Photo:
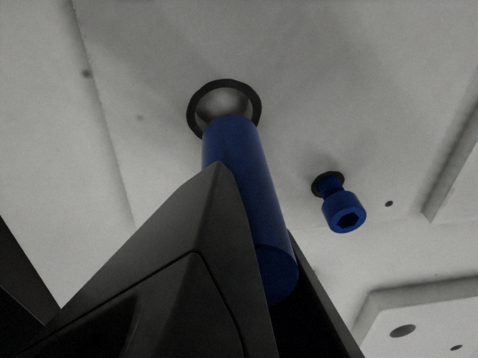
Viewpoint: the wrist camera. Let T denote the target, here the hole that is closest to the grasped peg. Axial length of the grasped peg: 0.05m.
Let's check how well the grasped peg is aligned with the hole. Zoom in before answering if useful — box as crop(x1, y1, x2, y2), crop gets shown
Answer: crop(120, 50, 310, 240)
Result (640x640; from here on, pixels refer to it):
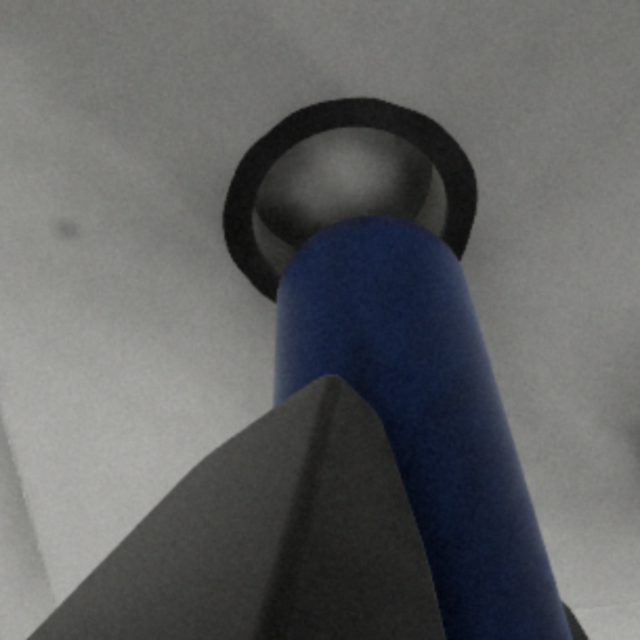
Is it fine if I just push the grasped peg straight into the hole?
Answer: Not yet. Tilt the grasped peg's rear end 3 degrees right and 7 degrees to the far side, pivoting on its leading end. Move the grasped peg 3 mm to the near side. Then slide it straight in.
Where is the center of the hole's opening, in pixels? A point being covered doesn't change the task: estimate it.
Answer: [351, 219]
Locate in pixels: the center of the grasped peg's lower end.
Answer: [372, 303]
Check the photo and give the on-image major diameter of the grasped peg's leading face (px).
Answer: 192
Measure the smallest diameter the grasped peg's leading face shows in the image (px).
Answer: 171
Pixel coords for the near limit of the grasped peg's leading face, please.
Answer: [352, 214]
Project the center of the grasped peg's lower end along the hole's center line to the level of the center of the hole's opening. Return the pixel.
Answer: [360, 250]
